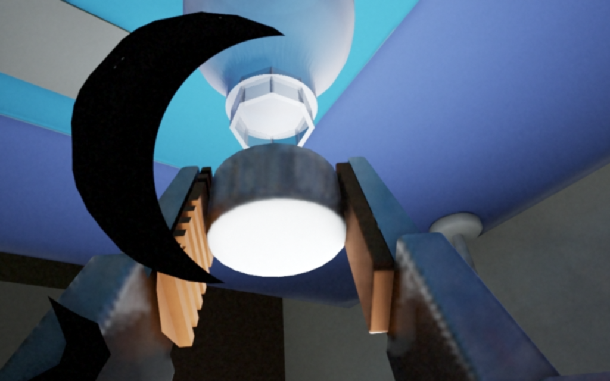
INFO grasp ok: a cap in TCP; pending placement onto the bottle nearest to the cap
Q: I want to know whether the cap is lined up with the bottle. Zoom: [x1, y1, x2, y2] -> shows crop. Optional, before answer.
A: [120, 0, 440, 320]
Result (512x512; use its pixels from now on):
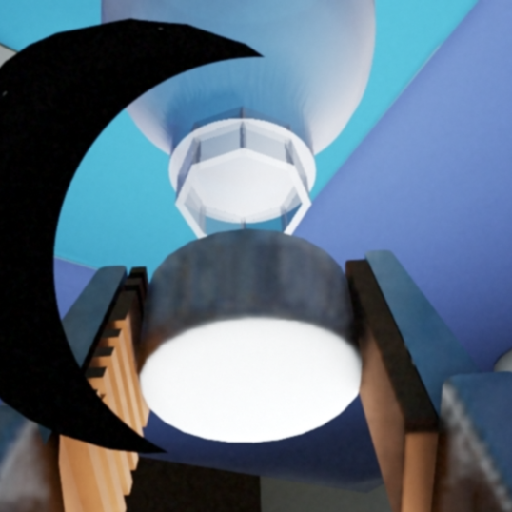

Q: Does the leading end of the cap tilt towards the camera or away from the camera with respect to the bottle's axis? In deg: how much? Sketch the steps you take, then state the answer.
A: If it were straight, the cap would be seen about 52° from end-on
It's seen about 48° from end-on
Its rear end leans 52 - 48 = 4° towards the camera, so its leading end points away from the camera
Answer: Away, 4 degrees

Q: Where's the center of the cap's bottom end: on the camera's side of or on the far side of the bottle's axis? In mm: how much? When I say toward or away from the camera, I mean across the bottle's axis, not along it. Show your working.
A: Leading end at (249, 299), bottle at (244, 204)
Gap along the axis ≈ 26.3 mm
Pushed straight on, it lands at (246, 182)
Its miss has a component of 22.1 px towards the camera
Scale that way ≈ 4.22 px/mm
Offset = 22.1 / 4.22 = 5.2 mm
Answer: Camera's side, 5.2 mm

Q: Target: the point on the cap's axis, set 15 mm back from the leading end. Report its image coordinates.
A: (252, 383)

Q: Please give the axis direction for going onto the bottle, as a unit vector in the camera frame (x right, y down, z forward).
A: [-0.07, -0.79, 0.61]

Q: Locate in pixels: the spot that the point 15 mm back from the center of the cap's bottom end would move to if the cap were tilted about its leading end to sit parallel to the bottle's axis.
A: (252, 387)
